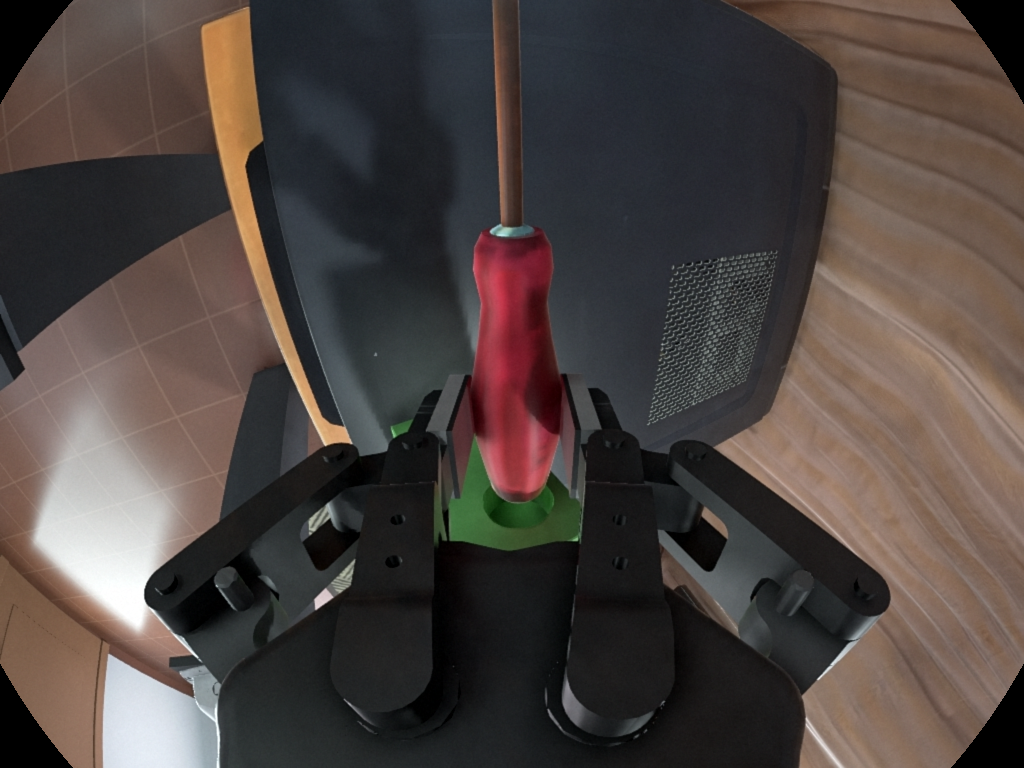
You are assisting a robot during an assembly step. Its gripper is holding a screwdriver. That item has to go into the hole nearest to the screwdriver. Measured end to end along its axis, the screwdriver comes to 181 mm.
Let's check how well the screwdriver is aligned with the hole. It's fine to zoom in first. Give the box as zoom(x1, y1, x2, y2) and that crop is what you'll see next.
zoom(410, 290, 730, 610)
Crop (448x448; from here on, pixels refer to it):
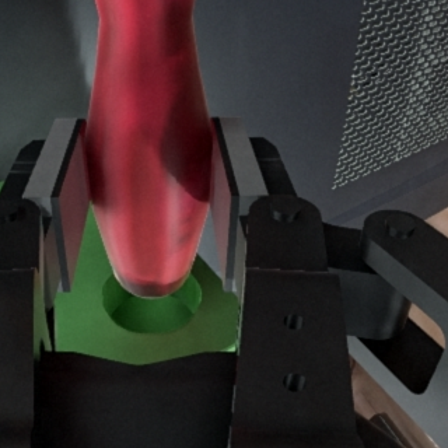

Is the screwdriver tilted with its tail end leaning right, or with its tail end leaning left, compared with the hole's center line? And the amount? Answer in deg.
0 degrees

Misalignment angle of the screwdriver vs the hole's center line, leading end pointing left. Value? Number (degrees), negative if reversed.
0

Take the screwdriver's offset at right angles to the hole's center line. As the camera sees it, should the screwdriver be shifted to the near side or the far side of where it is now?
the near side

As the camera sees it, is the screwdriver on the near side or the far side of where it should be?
the far side

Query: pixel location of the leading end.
[152, 278]

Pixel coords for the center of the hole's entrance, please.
[151, 294]

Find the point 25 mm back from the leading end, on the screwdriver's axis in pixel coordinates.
[150, 214]

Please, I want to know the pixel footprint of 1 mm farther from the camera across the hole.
2.7

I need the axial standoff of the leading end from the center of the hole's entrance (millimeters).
3

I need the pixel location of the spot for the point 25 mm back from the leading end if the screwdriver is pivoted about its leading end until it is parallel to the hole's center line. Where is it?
[150, 213]

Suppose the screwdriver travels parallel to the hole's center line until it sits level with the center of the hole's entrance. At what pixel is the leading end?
[152, 285]
